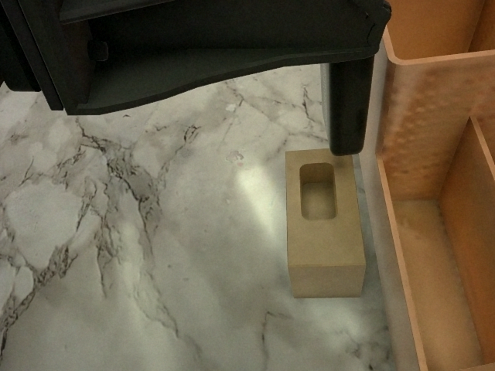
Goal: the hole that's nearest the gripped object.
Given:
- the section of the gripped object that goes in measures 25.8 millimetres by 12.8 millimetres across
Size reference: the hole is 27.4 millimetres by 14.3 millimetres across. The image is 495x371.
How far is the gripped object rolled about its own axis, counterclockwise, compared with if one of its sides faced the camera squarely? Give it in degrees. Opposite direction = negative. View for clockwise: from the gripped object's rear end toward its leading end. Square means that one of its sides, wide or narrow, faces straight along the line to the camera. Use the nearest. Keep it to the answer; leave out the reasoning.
+11

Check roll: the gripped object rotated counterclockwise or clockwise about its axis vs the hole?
counterclockwise

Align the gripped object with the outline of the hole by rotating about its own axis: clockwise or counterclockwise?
clockwise

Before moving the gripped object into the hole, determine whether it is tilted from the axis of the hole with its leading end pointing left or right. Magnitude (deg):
0°

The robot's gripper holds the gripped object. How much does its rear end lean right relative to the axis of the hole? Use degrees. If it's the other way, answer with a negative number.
0

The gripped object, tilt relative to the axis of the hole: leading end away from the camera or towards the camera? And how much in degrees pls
1° towards

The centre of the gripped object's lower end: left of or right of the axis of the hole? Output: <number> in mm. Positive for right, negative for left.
+9

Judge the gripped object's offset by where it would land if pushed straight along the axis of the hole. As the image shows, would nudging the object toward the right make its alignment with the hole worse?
Yes

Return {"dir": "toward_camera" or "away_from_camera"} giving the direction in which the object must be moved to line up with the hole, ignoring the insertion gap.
{"dir": "toward_camera"}

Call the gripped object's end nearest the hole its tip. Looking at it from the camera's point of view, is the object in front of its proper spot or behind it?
behind
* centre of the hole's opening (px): [317, 190]
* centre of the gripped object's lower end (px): [342, 133]
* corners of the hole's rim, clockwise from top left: [299, 164], [333, 161], [338, 218], [301, 220]
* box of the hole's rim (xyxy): [299, 161, 338, 220]
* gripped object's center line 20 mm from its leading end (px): [343, 95]
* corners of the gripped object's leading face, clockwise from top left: [321, 113], [351, 108], [364, 155], [331, 159]
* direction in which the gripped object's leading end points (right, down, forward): [0.16, 0.56, 0.81]

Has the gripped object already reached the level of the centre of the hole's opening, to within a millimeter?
no
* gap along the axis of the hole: 17 mm
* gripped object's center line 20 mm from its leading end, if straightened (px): [343, 95]
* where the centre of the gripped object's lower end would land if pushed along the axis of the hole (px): [340, 160]
